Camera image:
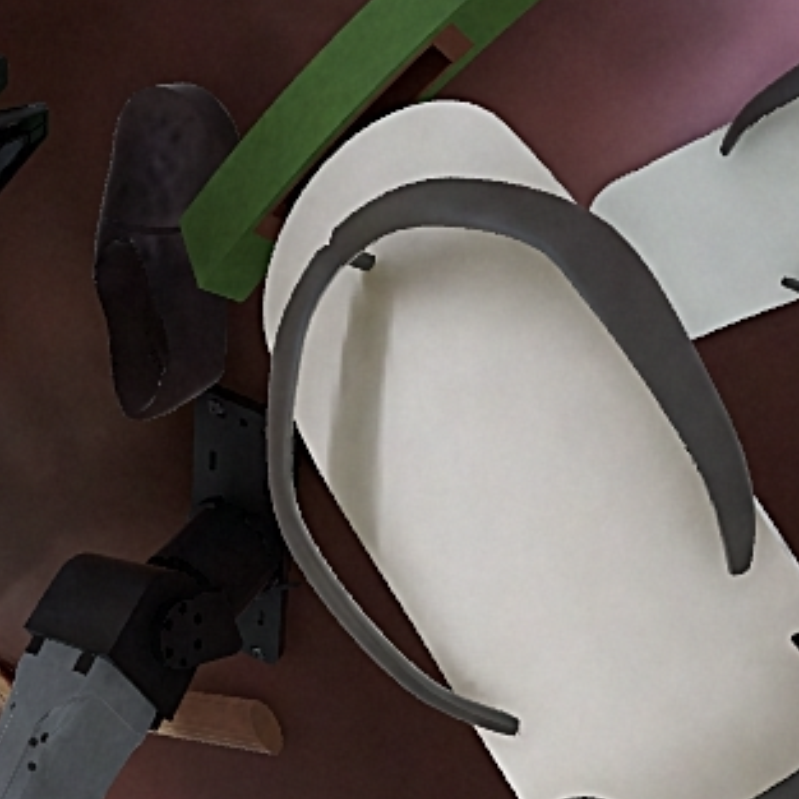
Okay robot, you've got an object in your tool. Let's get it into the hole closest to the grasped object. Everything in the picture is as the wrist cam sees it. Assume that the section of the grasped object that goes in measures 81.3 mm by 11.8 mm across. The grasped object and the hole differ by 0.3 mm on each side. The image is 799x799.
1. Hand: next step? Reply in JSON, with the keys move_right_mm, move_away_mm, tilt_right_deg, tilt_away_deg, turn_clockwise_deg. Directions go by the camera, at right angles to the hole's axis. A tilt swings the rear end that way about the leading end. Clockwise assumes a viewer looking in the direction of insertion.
{"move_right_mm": 9.3, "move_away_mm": -2.3, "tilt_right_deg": 0, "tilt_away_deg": 5, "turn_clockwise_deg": -4}
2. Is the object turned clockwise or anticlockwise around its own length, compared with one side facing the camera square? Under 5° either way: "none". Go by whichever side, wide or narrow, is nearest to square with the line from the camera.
anticlockwise
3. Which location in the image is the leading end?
(342, 163)
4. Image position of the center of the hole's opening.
(358, 137)
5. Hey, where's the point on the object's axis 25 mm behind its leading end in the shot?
(364, 202)
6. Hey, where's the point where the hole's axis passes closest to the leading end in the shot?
(363, 145)
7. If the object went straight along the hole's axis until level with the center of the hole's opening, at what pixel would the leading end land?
(337, 155)
